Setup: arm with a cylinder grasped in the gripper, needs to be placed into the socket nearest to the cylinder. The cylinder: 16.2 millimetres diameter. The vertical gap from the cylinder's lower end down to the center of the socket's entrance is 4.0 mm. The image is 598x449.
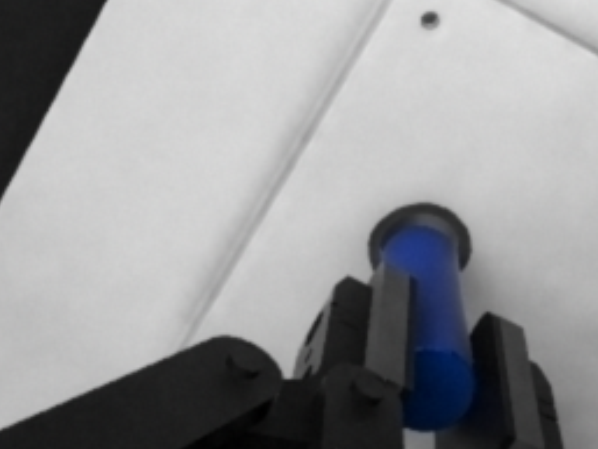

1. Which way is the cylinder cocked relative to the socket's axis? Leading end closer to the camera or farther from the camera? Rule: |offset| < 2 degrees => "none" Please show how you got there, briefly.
Leading end at [419, 260]
30 mm back along its center line: [424, 333]
If it were straight, that would be at [434, 343]
The difference has a component of 11.5 px closer to the camera
At about 4.66 px/mm, that's 11.5 / 4.66 = 2.5 mm
Its tail end leans asin(2.5 / 30) = 5° that way, so its leading end points farther from the camera
Answer: farther

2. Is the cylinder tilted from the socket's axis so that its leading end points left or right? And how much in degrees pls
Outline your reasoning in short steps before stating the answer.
Leading end at [419, 260]
30 mm back along its center line: [424, 333]
If it were straight, that would be at [434, 343]
The difference has a component of 8.1 px left
At about 5.44 px/mm, that's 8.1 / 5.44 = 1.5 mm
Its tail end leans asin(1.5 / 30) = 3° that way, so its leading end points right
Answer: 3 degrees right

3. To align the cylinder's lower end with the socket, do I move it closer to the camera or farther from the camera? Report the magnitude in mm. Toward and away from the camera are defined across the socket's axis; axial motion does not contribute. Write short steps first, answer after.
Leading end at [419, 260], socket at [419, 249]
Gap along the axis ≈ 4.0 mm
Pushed straight in, it lands at [417, 251]
Its miss has a component of 1.6 px farther from the camera
Scale that way ≈ 4.14 px/mm
Offset = 1.6 / 4.14 = 0.4 mm
Answer: 0.4 mm closer
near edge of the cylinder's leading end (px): [412, 225]
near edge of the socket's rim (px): [412, 213]
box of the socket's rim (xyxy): [379, 213, 458, 284]
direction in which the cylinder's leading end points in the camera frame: [-0.07, -0.23, 0.97]
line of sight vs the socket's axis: 30 degrees
